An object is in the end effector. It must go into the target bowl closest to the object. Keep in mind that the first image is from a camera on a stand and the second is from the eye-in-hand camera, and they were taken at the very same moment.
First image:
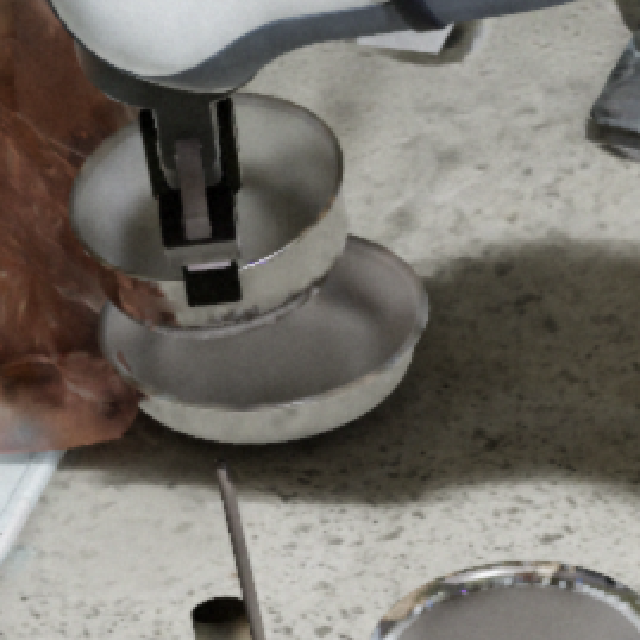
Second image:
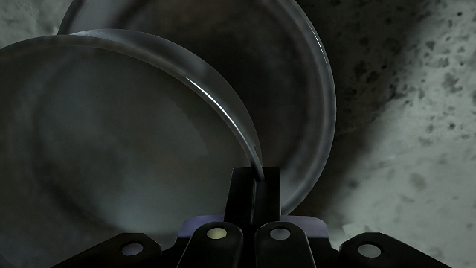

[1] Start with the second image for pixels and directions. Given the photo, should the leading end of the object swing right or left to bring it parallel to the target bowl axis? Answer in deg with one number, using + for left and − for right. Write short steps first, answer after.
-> Leading end at (140, 148)
30 mm back along its center line: (112, 186)
If it were straight, that would be at (99, 176)
The difference has a component of 11.4 px right
At about 2.53 px/mm, that's 11.4 / 2.53 = 4.5 mm
Its back end leans asin(4.5 / 30) = 9° that way, so its leading end points left
=> -9
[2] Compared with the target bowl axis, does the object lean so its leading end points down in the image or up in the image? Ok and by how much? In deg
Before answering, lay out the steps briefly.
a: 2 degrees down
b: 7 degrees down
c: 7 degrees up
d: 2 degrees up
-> Leading end at (140, 148)
30 mm back along its center line: (112, 186)
If it were straight, that would be at (99, 176)
The difference has a component of 9.0 px down in the image
At about 2.6 px/mm, that's 9.0 / 2.6 = 3.5 mm
Its back end leans asin(3.5 / 30) = 7° that way, so its leading end points up in the image
=> c
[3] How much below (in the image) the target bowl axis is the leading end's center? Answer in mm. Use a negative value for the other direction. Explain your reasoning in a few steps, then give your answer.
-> Leading end at (140, 148), target bowl at (180, 109)
Gap along the axis ≈ 18.4 mm
Pushed straight in, it lands at (159, 134)
Its miss has a component of 26.6 px down in the image
Scale that way ≈ 2.14 px/mm
Offset = 26.6 / 2.14 = 12.4 mm
=> +12.4
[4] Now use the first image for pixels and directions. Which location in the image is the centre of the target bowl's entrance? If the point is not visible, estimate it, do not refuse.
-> (262, 314)
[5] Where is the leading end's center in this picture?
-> (227, 263)
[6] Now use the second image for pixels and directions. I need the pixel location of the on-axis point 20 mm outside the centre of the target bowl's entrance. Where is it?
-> (160, 122)
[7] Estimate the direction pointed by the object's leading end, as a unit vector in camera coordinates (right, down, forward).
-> [0.12, -0.42, 0.90]
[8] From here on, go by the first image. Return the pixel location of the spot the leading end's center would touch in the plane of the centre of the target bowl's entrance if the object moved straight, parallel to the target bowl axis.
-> (231, 301)
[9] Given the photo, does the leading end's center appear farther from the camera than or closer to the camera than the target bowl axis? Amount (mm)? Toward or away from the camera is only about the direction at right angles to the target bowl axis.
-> farther, 11.5 mm
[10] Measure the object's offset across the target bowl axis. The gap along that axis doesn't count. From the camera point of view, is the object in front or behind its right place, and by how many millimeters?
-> Behind, 11.5 mm
